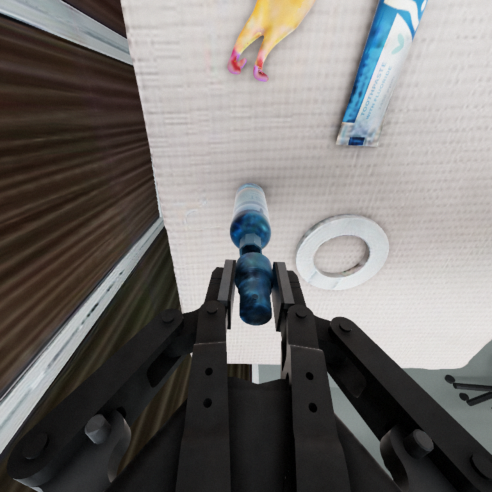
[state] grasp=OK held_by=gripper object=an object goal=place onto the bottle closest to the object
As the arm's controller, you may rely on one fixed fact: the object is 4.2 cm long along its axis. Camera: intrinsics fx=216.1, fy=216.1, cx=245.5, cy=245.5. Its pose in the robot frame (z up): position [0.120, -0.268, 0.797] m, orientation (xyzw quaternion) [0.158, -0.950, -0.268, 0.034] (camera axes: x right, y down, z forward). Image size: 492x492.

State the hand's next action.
Move the object 2.2 mm left and 5.2 mm away from the camera. Then slide it straight on.

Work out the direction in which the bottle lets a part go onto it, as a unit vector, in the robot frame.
[0.00, 0.00, -1.00]

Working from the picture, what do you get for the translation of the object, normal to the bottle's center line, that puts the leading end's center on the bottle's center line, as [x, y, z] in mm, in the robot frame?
[0.3, 5.6, 0.0]

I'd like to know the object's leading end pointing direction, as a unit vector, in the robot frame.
[0.00, -0.02, -1.00]

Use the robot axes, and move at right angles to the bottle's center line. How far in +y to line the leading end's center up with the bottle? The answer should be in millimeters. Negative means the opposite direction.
5.6

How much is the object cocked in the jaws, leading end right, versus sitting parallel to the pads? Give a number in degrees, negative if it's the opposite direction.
0

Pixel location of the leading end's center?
[253, 266]

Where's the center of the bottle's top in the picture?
[250, 253]

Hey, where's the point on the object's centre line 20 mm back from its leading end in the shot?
[253, 286]

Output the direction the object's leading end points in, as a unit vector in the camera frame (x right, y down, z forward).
[0.03, -0.54, 0.84]

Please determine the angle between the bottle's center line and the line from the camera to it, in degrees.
33

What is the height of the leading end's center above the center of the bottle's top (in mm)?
23.9

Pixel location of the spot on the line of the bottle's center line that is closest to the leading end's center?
[250, 272]

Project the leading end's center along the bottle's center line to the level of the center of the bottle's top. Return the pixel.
[253, 247]
